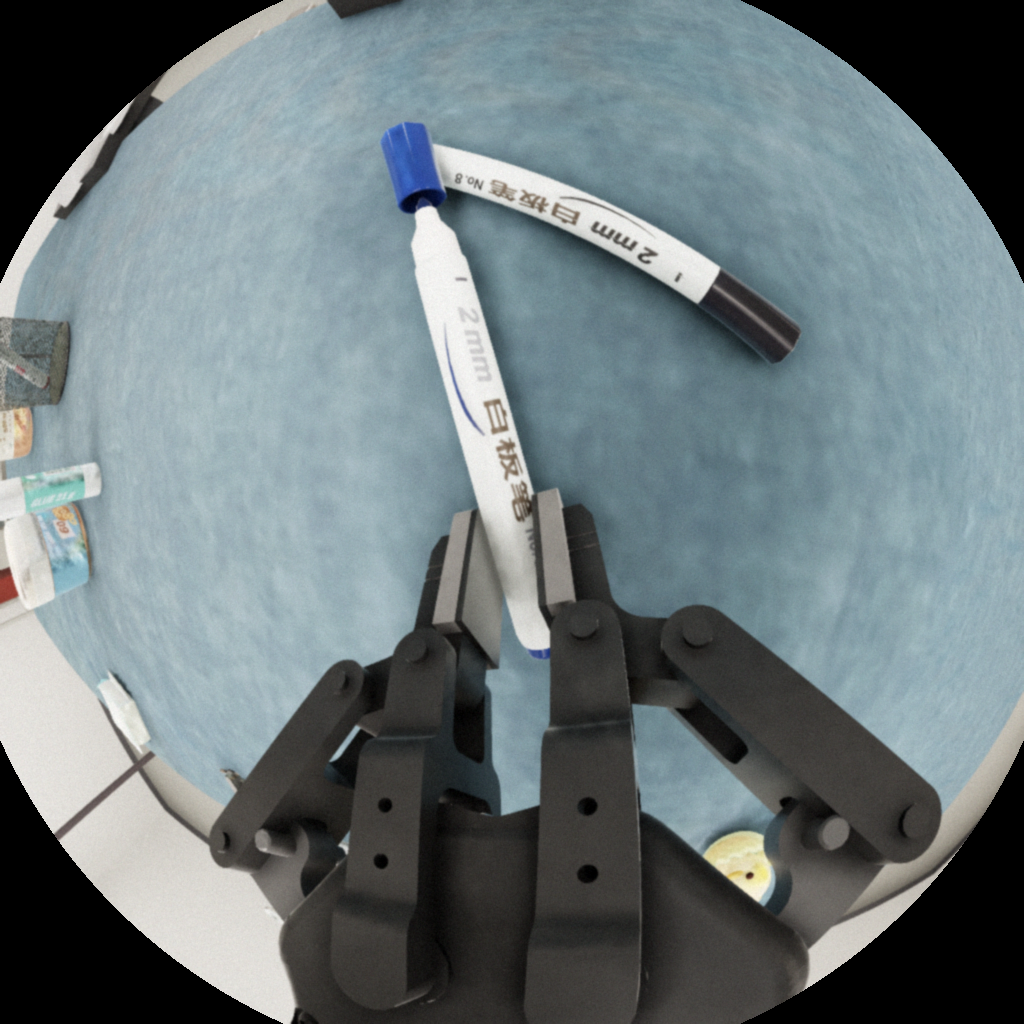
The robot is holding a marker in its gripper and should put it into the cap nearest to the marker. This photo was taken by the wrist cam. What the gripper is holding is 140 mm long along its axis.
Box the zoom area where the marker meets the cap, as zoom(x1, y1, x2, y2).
zoom(350, 160, 480, 290)
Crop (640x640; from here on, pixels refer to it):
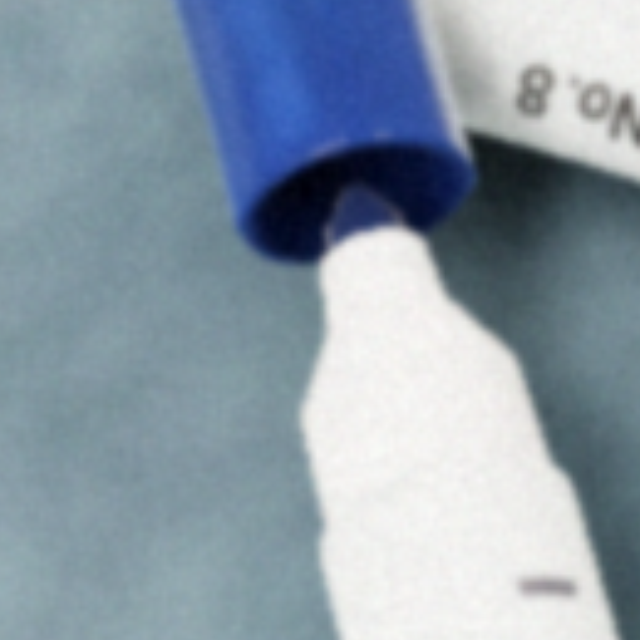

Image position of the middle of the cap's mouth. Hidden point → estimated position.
[357, 204]

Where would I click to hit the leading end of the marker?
[354, 192]

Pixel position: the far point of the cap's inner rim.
[370, 252]

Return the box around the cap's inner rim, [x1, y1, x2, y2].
[252, 145, 461, 259]

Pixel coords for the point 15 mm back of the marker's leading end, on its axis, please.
[404, 371]

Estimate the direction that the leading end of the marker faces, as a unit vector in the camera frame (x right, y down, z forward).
[-0.27, -0.95, -0.16]

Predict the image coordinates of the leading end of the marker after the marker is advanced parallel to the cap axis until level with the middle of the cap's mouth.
[353, 191]

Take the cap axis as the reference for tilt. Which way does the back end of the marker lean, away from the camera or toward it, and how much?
Toward the camera, 6 degrees.

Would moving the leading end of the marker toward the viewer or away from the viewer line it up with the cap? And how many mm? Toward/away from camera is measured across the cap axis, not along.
2 mm away

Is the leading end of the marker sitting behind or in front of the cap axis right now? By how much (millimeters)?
2 mm in front
